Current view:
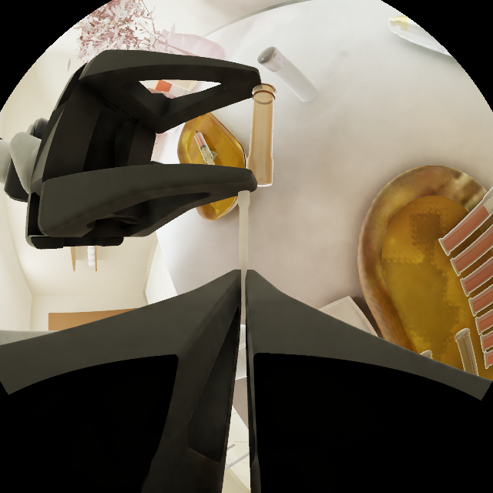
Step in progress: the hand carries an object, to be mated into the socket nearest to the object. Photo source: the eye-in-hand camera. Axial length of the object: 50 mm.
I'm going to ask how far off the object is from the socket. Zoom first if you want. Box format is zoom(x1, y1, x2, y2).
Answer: zoom(180, 150, 300, 270)
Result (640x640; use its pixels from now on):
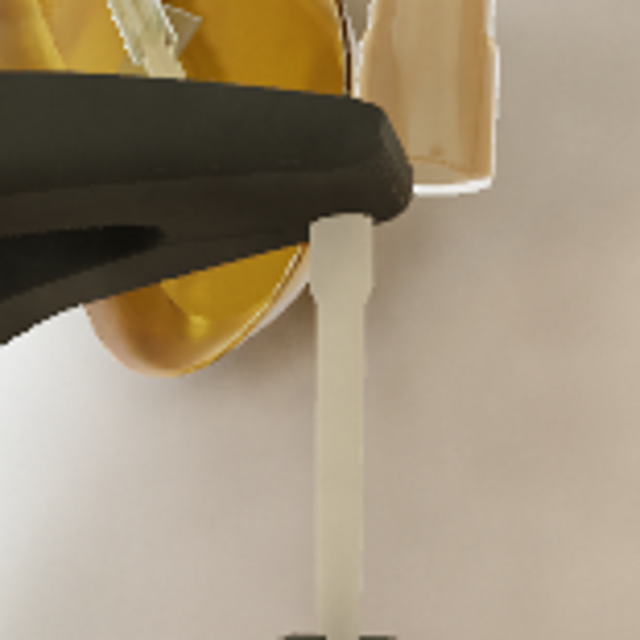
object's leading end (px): [341, 211]
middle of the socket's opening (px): [421, 173]
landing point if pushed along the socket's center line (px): [342, 171]
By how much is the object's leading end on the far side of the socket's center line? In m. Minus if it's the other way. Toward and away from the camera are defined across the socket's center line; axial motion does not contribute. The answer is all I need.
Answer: 0.000
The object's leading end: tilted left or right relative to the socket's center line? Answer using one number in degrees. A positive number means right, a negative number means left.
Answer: -0.8
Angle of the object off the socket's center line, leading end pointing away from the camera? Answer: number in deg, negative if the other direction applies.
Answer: -10.0
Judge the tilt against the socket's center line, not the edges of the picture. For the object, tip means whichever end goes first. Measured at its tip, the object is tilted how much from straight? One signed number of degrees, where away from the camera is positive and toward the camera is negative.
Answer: -10.0°
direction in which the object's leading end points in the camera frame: [0.01, -0.97, -0.25]
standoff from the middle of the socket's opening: 0.003 m
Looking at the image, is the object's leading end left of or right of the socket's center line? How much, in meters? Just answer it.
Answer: left, 0.005 m
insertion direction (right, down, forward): [0.03, -1.00, -0.08]
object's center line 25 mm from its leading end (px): [339, 583]
